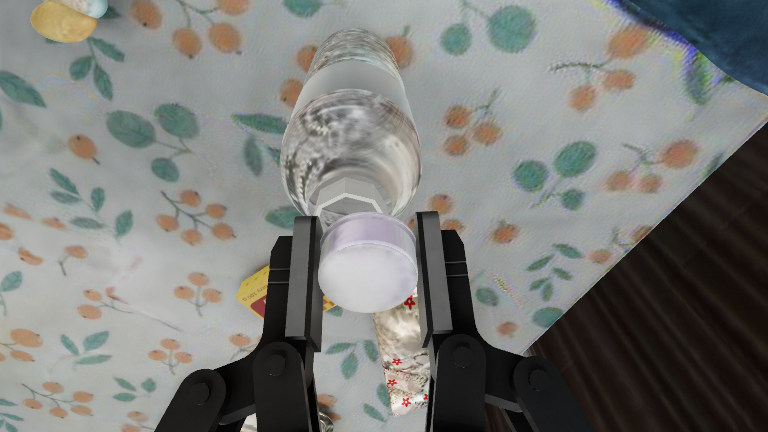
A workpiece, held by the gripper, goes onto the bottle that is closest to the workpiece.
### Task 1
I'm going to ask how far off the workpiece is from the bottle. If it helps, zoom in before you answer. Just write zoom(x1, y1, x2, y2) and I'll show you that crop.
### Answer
zoom(250, 130, 450, 330)
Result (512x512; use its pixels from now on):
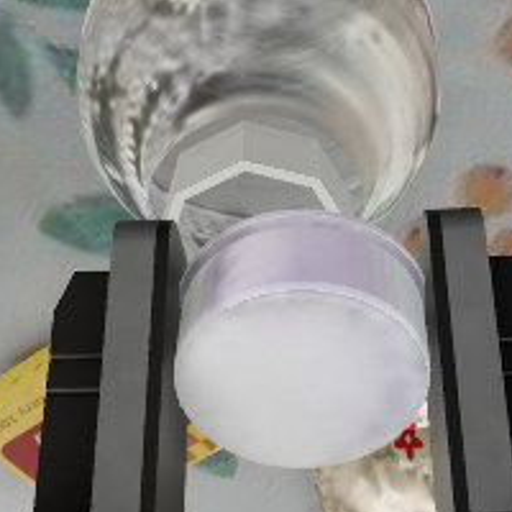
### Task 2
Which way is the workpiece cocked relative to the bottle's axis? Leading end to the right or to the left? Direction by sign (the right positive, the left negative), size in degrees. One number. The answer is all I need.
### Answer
1
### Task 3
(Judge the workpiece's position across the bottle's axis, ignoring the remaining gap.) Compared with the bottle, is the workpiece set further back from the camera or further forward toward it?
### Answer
Further back
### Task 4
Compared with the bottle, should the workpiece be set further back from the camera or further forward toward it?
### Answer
Further forward
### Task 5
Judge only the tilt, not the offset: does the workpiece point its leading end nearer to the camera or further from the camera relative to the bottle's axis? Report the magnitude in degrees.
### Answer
5° nearer
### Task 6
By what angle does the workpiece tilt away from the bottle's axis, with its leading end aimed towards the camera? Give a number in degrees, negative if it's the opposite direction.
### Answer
5
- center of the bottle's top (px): [256, 247]
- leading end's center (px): [303, 308]
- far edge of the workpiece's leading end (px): [302, 396]
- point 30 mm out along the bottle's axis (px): [251, 402]
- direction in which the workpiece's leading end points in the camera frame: [-0.03, -0.60, 0.80]
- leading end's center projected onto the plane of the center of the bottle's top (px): [302, 268]
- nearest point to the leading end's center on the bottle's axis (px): [254, 286]
